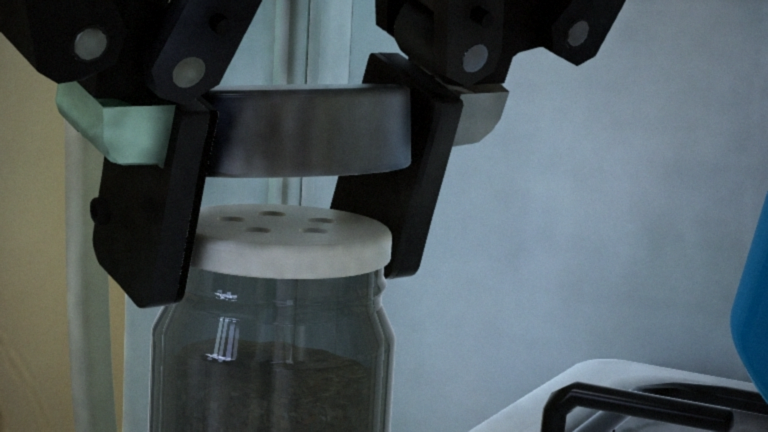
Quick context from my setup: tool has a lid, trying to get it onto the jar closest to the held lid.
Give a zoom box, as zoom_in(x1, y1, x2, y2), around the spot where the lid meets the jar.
zoom_in(120, 0, 490, 370)
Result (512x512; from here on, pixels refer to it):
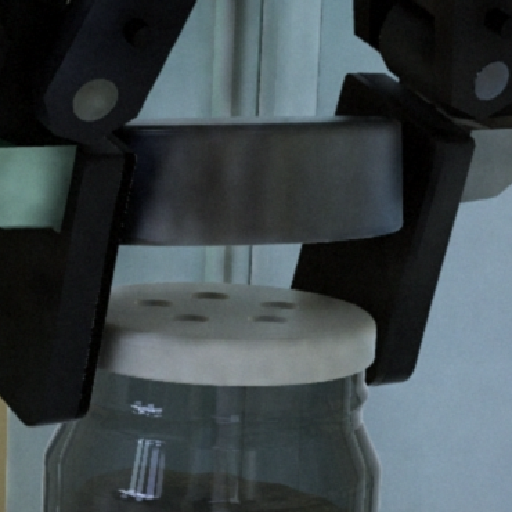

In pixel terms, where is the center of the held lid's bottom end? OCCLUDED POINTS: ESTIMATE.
(227, 232)

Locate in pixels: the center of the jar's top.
(220, 307)

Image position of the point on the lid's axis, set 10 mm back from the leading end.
(226, 152)

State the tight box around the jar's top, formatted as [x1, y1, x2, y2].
[64, 279, 376, 340]

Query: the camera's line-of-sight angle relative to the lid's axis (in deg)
86

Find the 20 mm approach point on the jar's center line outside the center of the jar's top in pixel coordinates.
(227, 149)

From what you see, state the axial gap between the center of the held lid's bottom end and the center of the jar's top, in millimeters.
9.5

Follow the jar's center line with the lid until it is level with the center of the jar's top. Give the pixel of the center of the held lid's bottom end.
(224, 307)

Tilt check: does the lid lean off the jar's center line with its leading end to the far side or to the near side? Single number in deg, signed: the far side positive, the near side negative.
-5

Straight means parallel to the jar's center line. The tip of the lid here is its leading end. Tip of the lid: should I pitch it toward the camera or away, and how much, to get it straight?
Away, 5°

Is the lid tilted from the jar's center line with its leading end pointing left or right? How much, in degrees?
4° right

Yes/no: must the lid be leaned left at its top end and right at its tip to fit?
no
